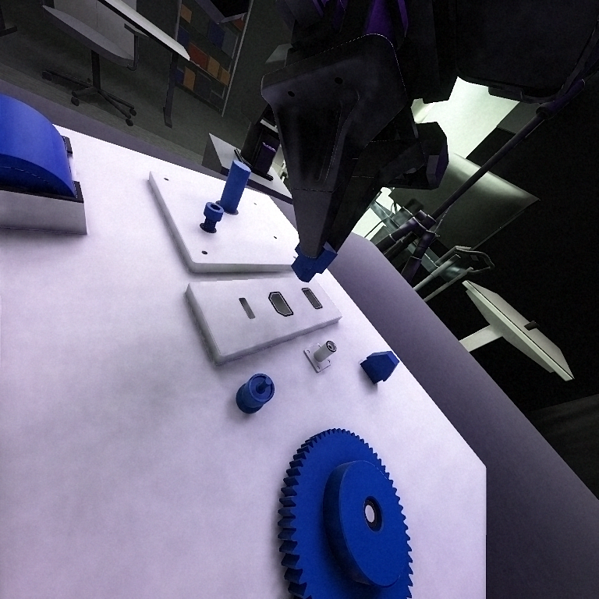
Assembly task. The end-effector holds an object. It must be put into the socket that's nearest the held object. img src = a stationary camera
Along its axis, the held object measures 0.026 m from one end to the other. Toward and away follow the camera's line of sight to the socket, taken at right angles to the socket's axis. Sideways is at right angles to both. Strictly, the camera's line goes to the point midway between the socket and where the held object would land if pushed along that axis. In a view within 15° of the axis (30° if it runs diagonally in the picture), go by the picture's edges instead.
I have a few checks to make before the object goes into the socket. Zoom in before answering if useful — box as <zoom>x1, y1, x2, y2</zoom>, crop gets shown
<zoom>240, 230, 340, 330</zoom>
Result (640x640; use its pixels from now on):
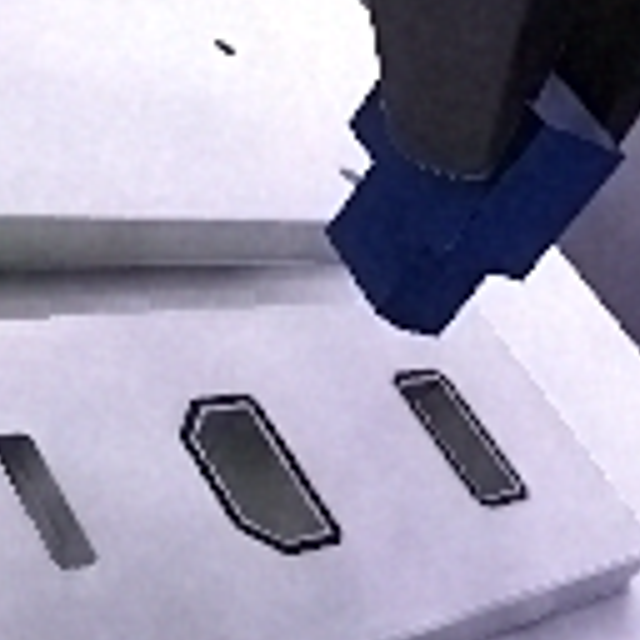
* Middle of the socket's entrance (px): [254, 472]
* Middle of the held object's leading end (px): [376, 277]
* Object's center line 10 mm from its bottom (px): [431, 204]
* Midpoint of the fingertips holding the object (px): [490, 176]
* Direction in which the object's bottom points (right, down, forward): [-0.55, 0.67, 0.49]

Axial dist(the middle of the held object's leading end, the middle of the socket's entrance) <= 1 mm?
No
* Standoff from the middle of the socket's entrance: 27.0 mm
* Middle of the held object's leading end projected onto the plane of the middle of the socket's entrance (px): [255, 441]
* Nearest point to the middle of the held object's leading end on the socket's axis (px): [378, 308]
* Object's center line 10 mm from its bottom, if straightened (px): [429, 207]

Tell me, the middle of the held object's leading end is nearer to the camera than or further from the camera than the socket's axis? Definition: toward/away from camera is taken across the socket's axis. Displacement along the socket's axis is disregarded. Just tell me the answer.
Further

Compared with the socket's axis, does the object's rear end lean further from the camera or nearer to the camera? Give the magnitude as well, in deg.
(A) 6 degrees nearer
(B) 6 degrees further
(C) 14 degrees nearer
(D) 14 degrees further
B
